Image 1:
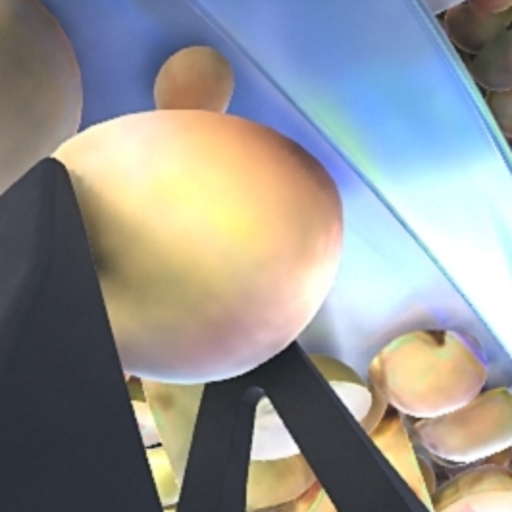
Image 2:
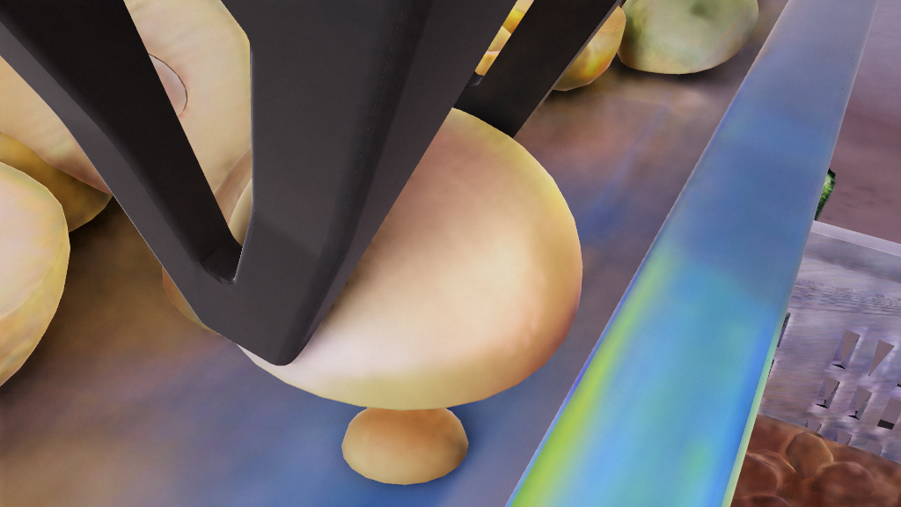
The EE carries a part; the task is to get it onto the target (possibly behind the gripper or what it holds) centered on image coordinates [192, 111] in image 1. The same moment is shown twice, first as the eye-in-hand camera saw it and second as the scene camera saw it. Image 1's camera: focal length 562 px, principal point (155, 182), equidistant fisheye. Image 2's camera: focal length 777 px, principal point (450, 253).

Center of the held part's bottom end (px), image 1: (183, 234)
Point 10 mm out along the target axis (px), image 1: (190, 141)
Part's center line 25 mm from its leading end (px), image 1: (180, 362)
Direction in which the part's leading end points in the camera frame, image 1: [0.05, -0.71, 0.70]
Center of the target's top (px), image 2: (405, 415)
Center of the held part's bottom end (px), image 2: (401, 270)
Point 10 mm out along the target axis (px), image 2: (404, 377)
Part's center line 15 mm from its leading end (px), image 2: (402, 192)
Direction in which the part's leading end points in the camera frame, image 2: [-0.05, 0.76, 0.64]
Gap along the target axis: 3.4 cm
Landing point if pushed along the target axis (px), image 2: (404, 414)
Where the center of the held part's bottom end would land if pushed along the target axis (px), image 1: (191, 111)

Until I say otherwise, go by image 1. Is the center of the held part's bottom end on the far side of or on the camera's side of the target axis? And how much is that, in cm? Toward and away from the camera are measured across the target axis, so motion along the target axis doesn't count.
0.0 cm

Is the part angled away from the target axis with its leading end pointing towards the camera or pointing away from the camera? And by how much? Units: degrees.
Away, 1°

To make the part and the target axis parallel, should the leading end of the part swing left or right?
Right

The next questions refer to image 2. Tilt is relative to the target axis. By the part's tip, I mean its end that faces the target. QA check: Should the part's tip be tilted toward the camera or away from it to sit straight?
The tip should be tilted 2° toward the camera.

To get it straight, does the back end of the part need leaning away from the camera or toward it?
Away from the camera
